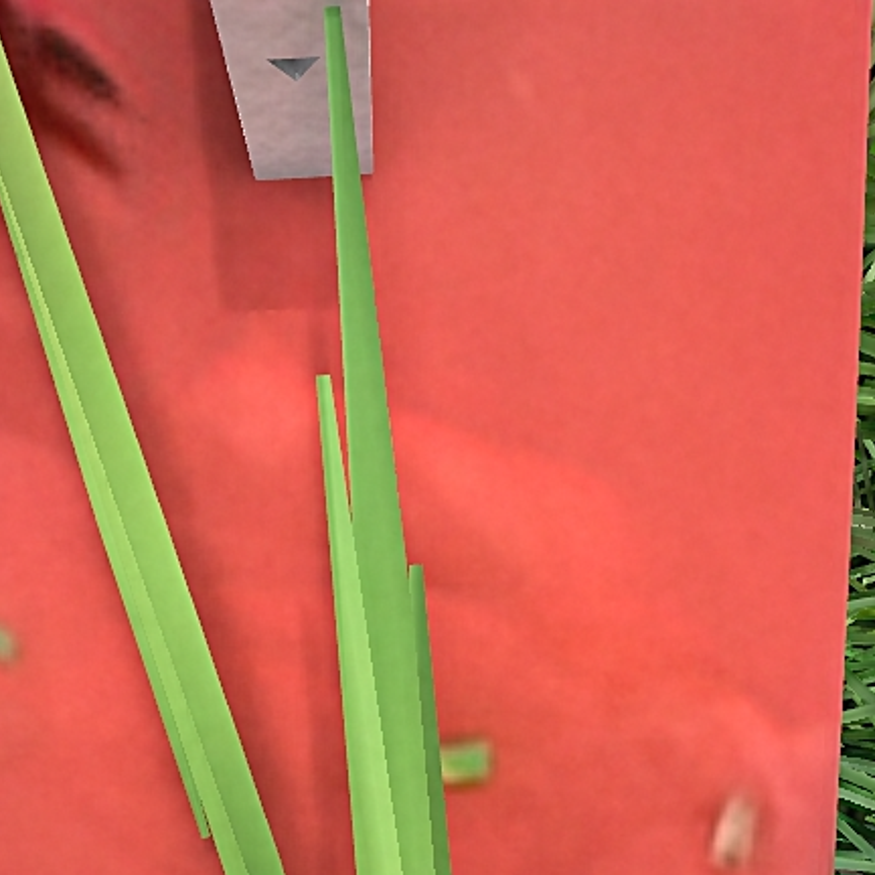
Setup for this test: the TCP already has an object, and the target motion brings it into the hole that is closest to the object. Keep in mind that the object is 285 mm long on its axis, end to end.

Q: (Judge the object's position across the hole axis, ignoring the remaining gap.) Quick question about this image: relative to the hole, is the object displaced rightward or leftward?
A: It's displaced rightward.
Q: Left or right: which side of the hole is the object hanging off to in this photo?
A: right
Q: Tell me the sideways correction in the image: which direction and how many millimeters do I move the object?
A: Left, 5.1 mm
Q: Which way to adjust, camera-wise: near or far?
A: Far.
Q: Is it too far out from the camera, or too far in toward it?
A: Too far in toward the camera, 7.8 mm.
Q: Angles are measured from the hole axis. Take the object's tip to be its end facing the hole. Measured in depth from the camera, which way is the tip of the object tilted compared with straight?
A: Away from the camera
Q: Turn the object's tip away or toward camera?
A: toward
